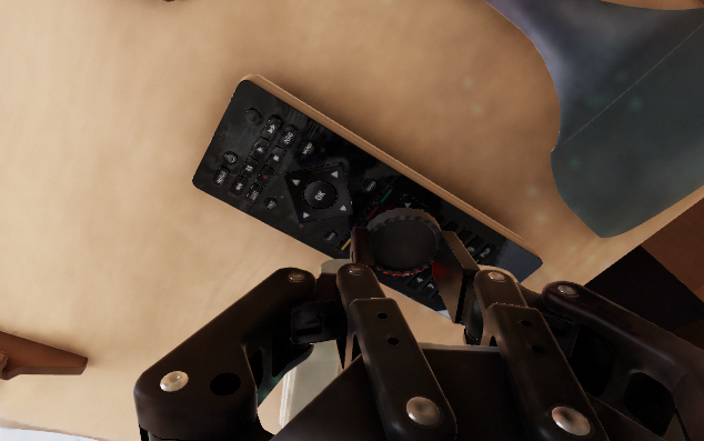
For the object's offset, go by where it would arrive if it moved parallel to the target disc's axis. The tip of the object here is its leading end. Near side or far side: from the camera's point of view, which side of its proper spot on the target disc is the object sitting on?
Near side
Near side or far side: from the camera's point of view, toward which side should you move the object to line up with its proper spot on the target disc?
Far side
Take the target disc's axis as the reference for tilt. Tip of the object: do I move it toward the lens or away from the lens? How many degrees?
Away from the lens, 5°
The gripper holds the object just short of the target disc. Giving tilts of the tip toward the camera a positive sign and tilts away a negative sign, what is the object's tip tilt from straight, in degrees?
+5°
